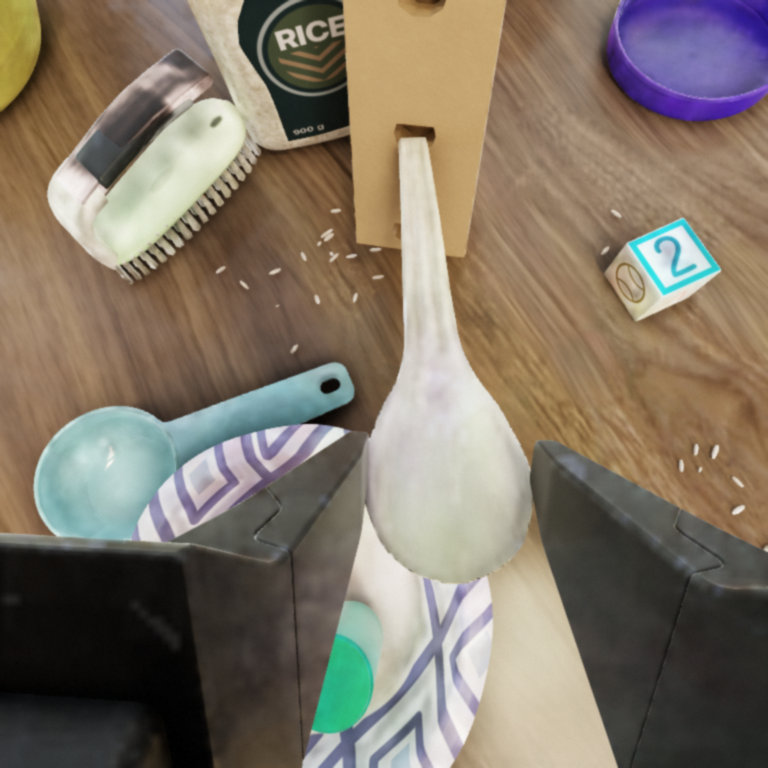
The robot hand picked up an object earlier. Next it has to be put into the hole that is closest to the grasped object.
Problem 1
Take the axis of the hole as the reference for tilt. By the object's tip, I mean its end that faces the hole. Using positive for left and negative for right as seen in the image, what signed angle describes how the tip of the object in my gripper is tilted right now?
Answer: 14.7°
